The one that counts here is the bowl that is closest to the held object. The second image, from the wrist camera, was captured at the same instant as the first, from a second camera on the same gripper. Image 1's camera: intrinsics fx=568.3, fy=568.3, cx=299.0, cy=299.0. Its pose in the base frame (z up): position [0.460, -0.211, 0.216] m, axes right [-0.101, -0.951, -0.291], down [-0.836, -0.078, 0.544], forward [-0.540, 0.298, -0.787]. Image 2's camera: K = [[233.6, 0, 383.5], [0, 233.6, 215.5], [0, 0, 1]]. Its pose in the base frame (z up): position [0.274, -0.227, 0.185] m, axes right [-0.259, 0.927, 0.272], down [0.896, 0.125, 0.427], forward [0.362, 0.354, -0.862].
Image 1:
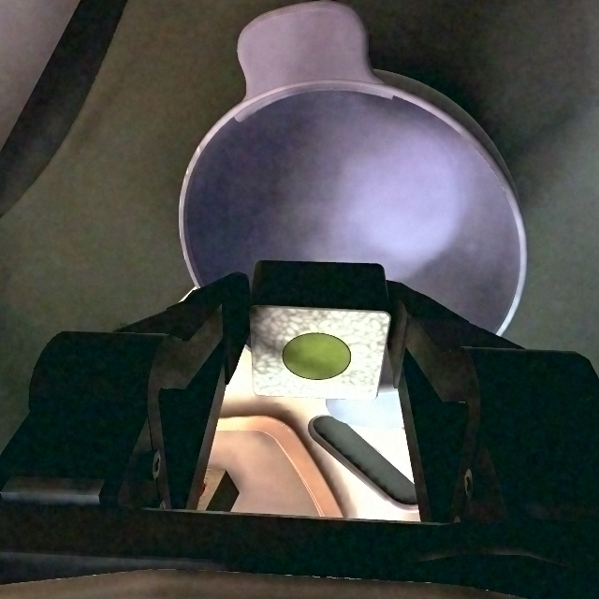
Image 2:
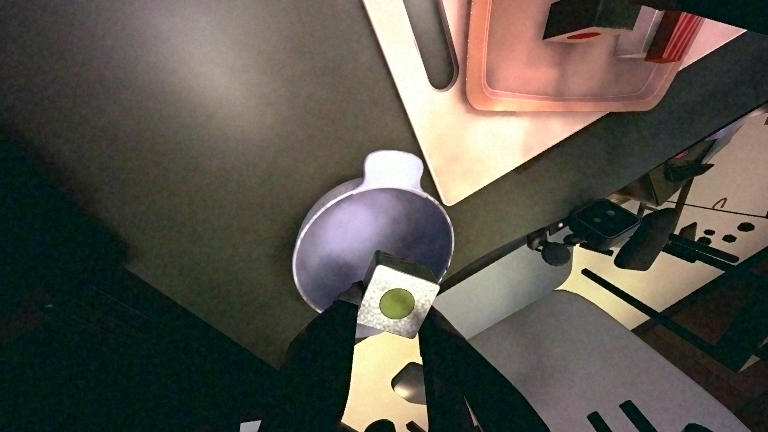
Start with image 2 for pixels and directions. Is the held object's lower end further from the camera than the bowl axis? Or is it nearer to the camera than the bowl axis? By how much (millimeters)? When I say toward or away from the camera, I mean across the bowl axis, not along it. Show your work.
Image 2: leading end at [392, 283], bowl at [380, 263]
Image 1: leading end at [318, 306], bowl at [339, 261]
Let g be the gap along the axis, d the offset away from image 2's camera, and s the offset to the right in image 2
s ≈ 2.2 mm
In image 2 it looks 14.4 mm out along the axis: 0.65 g + 0.76 d - 0.01 s = 14.4
In image 1 it looks 15.2 mm out along the axis: 0.54 g - 0.42 d + 0.73 s = 15.2
Solving: g = 24.0 mm, d = -1.5 mm
So: Nearer, 1.5 mm
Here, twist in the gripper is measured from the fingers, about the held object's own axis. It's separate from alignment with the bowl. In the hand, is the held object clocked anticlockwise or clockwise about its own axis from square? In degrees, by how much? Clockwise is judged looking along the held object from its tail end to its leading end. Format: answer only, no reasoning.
Clockwise, 1°
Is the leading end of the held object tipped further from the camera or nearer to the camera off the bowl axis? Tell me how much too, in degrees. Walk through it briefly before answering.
If it were straight, the held object would be seen about 46° from end-on
It's seen about 31° from end-on
Its tail end leans 46 - 31 = 15° nearer to the camera, so its leading end points further from the camera
So: Further, 15°
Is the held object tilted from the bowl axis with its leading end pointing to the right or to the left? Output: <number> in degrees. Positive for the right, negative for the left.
7
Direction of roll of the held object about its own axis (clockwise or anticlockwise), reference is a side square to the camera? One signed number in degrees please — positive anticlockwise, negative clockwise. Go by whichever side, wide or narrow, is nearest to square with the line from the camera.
-33
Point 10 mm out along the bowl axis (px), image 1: [331, 276]
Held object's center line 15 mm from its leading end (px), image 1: [317, 341]
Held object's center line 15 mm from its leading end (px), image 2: [395, 297]
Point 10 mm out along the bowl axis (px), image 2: [383, 272]
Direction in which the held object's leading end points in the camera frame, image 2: [-0.08, -0.25, 0.97]
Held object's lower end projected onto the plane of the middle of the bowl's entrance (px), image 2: [382, 260]
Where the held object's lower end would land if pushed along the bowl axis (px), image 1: [336, 267]
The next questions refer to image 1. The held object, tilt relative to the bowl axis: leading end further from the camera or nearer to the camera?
Nearer
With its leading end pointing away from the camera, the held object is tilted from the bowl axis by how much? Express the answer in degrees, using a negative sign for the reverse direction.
-2
